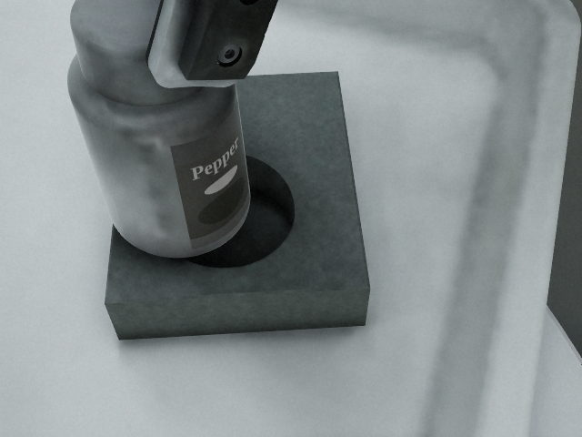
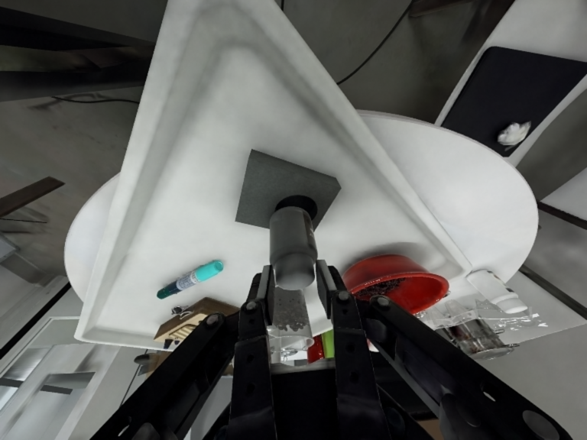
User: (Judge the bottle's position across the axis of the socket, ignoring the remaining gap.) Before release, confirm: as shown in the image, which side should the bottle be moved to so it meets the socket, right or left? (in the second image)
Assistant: Right
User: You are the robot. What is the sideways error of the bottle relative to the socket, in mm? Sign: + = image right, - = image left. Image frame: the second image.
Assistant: -7.3 mm
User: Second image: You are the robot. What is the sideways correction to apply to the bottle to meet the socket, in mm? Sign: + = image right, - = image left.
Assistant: +7.3 mm
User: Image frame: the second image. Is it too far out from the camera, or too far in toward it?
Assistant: Too far out from the camera, 10.6 mm.
